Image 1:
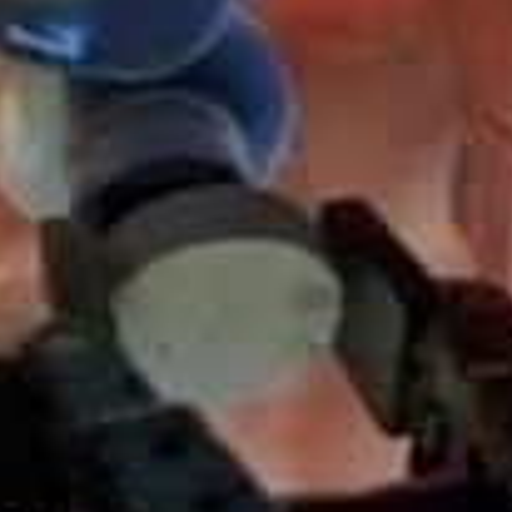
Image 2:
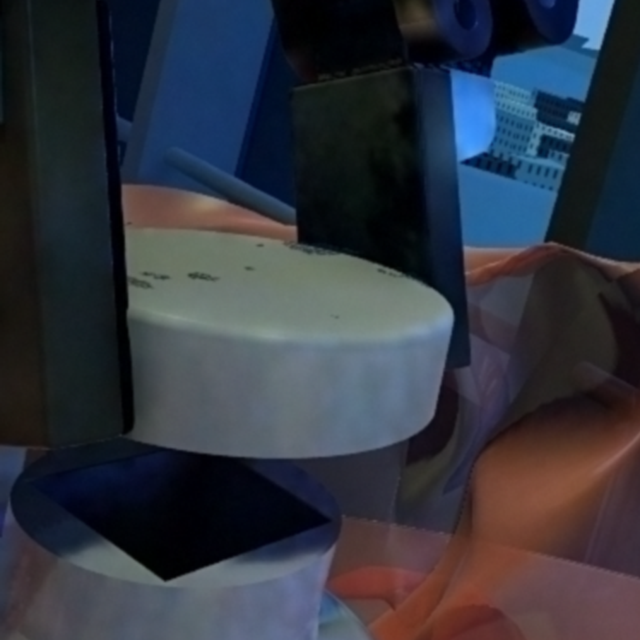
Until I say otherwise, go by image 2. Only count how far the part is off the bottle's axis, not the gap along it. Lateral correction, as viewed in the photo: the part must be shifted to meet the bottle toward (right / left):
Left
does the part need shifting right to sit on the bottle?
no
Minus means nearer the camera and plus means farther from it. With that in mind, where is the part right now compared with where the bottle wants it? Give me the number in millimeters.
+3.1 mm
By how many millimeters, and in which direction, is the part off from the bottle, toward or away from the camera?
3.1 mm away from the camera
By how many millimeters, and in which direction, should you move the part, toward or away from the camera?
3.1 mm toward the camera
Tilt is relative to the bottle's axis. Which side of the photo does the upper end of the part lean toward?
The left.
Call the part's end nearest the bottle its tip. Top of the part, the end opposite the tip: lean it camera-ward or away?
Camera-ward
